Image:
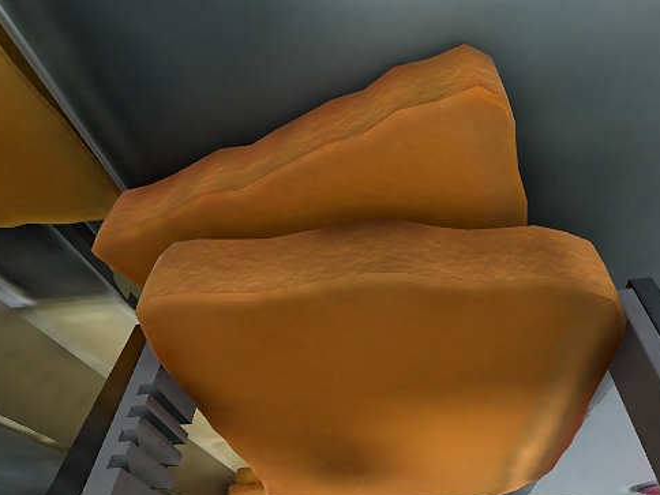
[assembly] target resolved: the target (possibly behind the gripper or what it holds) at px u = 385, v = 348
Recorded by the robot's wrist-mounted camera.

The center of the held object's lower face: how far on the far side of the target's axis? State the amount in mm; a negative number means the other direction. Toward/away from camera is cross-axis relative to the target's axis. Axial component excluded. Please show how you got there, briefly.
Leading end at [400, 390], target at [385, 348]
Gap along the axis ≈ 5.8 mm
Pushed straight on, it lands at [399, 370]
Its miss has a component of 22.6 px to the far side
Scale that way ≈ 2.35 px/mm
Offset = 22.6 / 2.35 = 9.6 mm
Answer: +9.6
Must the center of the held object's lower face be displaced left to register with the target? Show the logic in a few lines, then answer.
Leading end at [400, 390], target at [385, 348]
Gap along the axis ≈ 5.8 mm
Pushed straight on, it lands at [399, 370]
Its miss has a component of 12.7 px right
Scale that way ≈ 4.21 px/mm
Offset = 12.7 / 4.21 = 3.0 mm
Answer: Yes
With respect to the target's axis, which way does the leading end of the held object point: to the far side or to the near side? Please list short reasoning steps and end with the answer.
Leading end at [400, 390]
10 mm back along its center line: [402, 427]
If it were straight, that would be at [402, 428]
The difference has a component of 1.2 px to the near side
At about 1.8 px/mm, that's 1.2 / 1.8 = 0.7 mm
Its tail end leans asin(0.7 / 10) = 4° that way, so its leading end points to the far side
Answer: Far side
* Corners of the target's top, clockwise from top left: [77, 249], [527, 59], [551, 402], [338, 442]
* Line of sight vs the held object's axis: 57°
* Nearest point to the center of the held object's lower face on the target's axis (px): [386, 370]
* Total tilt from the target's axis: 4°
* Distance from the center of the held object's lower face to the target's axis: 10.1 mm
